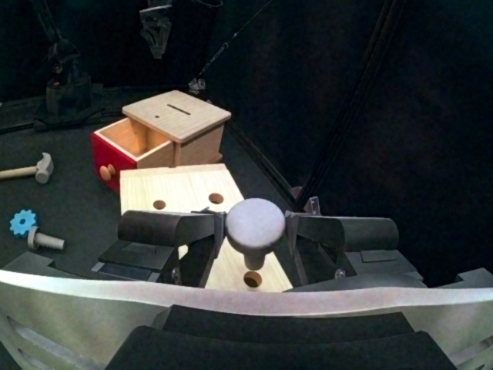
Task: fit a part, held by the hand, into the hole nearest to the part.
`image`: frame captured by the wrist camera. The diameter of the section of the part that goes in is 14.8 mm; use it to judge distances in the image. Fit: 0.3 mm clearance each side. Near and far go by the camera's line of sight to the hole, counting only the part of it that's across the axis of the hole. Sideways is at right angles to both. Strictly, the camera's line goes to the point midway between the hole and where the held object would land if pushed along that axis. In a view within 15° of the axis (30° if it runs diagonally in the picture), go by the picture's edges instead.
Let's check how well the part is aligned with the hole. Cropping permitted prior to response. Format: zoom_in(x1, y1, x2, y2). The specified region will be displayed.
zoom_in(210, 200, 320, 310)
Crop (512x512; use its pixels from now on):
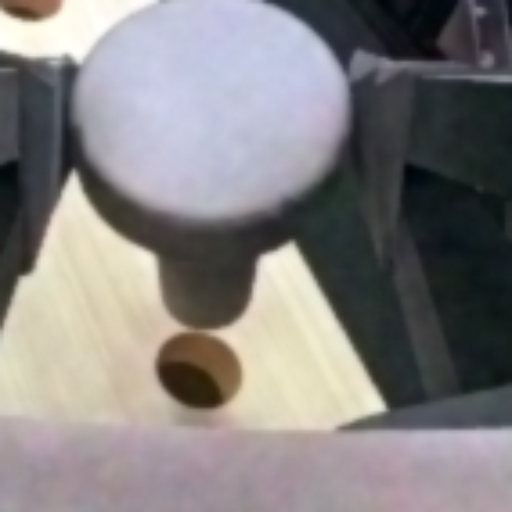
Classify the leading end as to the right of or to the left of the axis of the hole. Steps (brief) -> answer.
Leading end at [206, 290], hole at [199, 369]
Gap along the axis ≈ 24.1 mm
Pushed straight in, it lands at [168, 359]
Its miss has a component of 32.0 px to the left
Scale that way ≈ 5.72 px/mm
Offset = 32.0 / 5.72 = 5.6 mm
=> Left
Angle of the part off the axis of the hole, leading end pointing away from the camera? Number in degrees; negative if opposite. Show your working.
Leading end at [206, 290]
50 mm back along its center line: [210, 120]
If it were straight, that would be at [313, 86]
The difference has a component of 66.1 px nearer to the camera
At about 5.74 px/mm, that's 66.1 / 5.74 = 11.5 mm
Its tail end leans asin(11.5 / 50) = 13° that way, so its leading end points further from the camera
=> 13
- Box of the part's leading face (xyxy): [160, 250, 252, 331]
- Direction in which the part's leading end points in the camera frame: [0.02, 0.68, 0.74]
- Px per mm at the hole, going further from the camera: 4.8
